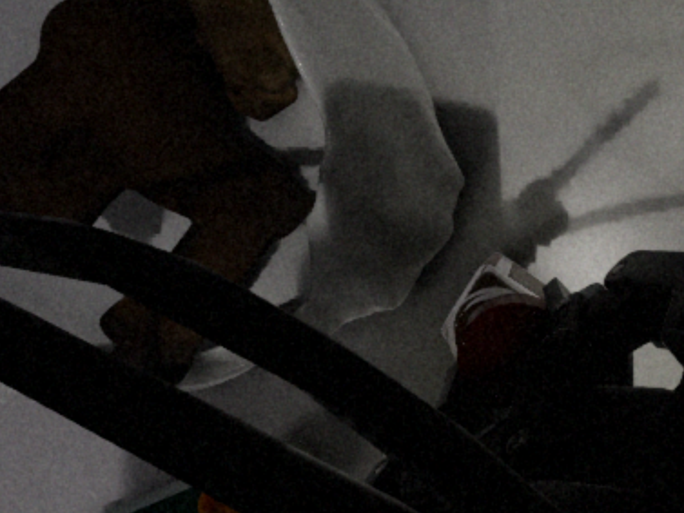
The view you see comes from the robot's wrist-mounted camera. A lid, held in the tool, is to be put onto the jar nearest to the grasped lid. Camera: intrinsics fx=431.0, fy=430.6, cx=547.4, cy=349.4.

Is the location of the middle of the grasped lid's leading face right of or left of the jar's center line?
Right

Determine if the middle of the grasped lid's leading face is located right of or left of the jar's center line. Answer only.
Right

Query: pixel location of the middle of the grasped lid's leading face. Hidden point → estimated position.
(516, 346)

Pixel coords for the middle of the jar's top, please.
(493, 337)

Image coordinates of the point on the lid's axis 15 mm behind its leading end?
(515, 361)

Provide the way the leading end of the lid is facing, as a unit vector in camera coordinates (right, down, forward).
[-0.05, -0.38, 0.92]

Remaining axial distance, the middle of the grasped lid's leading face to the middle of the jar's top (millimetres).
Hard to tell from this far: probably 0 to 16 mm. A closer look would settle it.

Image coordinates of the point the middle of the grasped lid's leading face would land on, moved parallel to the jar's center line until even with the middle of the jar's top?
(516, 339)

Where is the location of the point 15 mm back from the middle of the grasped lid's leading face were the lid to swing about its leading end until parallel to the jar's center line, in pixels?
(515, 358)

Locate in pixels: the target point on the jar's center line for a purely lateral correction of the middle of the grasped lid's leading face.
(491, 344)

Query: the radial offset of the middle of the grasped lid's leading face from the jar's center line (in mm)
10 mm
